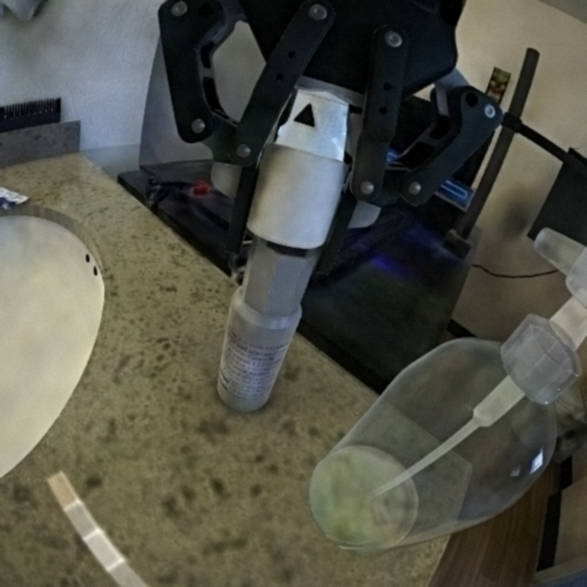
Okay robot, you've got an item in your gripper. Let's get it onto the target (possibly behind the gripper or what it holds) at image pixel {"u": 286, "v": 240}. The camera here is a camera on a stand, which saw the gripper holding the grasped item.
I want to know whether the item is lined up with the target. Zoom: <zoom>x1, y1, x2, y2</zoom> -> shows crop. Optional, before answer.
<zoom>210, 120, 390, 300</zoom>
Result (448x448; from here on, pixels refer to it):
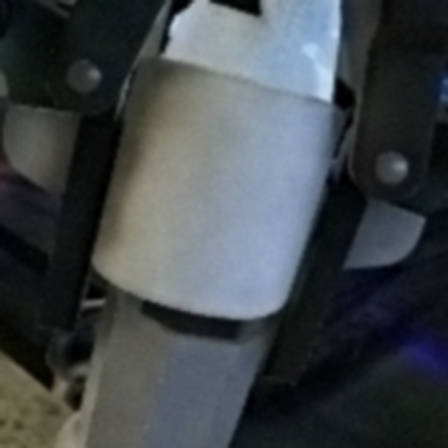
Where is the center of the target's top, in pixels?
(192, 298)
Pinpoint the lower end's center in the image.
(185, 280)
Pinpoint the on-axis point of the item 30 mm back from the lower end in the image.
(231, 114)
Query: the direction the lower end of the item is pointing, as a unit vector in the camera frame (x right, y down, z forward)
[-0.26, 0.84, 0.48]
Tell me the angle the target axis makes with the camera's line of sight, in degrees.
64 deg
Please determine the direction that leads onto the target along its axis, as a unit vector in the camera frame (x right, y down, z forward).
[-0.27, 0.77, 0.58]
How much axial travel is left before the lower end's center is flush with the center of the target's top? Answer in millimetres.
3 mm
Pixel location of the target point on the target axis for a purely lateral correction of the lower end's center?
(196, 284)
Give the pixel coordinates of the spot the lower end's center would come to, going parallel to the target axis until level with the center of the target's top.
(180, 294)
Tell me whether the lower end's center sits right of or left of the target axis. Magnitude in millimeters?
left, 2 mm
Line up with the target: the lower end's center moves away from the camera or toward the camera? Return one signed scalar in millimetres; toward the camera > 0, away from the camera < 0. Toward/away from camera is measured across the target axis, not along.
0
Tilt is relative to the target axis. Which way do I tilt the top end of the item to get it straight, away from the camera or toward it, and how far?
Toward the camera, 7 degrees
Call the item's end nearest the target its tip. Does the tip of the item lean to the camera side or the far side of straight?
It leans to the camera side, by 7°.
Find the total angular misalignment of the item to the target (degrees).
7 deg
